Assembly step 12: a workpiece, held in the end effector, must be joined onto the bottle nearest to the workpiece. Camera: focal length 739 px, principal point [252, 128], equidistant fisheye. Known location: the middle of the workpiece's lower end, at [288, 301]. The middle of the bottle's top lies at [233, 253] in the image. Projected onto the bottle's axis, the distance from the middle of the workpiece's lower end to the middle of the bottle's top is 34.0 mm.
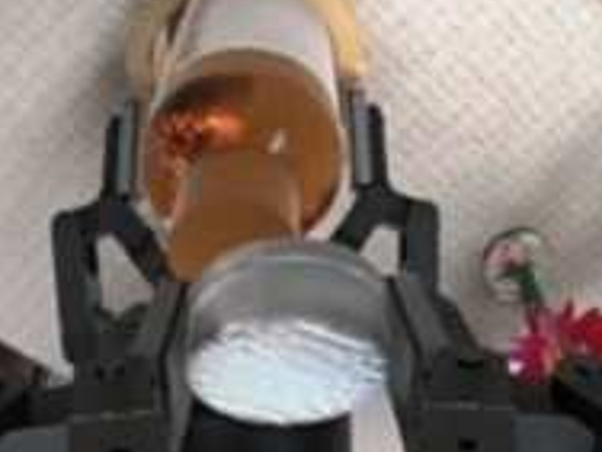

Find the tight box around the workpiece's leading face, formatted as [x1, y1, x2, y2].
[189, 236, 385, 353]
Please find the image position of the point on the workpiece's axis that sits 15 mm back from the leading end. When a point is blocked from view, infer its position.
[290, 362]
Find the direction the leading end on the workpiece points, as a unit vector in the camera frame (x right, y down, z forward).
[0.01, -0.64, 0.77]
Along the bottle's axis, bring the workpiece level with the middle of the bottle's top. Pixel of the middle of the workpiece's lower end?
[283, 209]
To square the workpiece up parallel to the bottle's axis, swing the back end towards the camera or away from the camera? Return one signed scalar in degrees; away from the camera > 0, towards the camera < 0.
-12
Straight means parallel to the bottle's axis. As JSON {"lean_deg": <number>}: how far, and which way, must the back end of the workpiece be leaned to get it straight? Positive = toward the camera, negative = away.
{"lean_deg": 12}
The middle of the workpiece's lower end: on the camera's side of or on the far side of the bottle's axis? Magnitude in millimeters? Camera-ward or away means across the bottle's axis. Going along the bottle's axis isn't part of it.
Camera's side, 13.5 mm
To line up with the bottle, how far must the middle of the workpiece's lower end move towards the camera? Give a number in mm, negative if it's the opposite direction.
-13.5
